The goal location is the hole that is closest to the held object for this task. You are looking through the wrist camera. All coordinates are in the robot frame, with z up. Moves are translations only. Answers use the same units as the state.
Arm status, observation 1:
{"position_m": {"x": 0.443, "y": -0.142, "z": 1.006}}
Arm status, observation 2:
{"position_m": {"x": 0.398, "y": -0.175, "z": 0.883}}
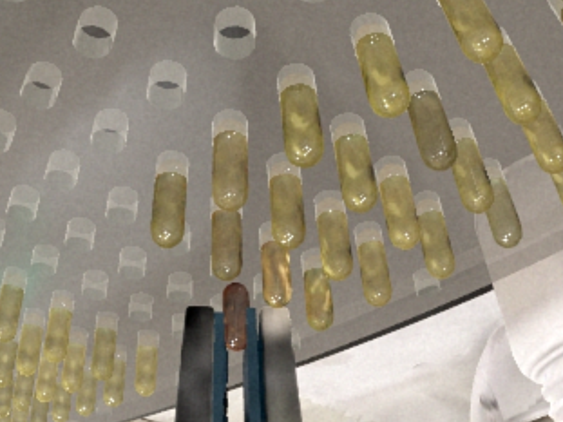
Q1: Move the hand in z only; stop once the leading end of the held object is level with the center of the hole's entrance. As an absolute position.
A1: {"x": 0.398, "y": -0.175, "z": 0.880}

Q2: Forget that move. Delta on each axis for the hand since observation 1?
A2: {"x": -0.045, "y": -0.033, "z": -0.123}
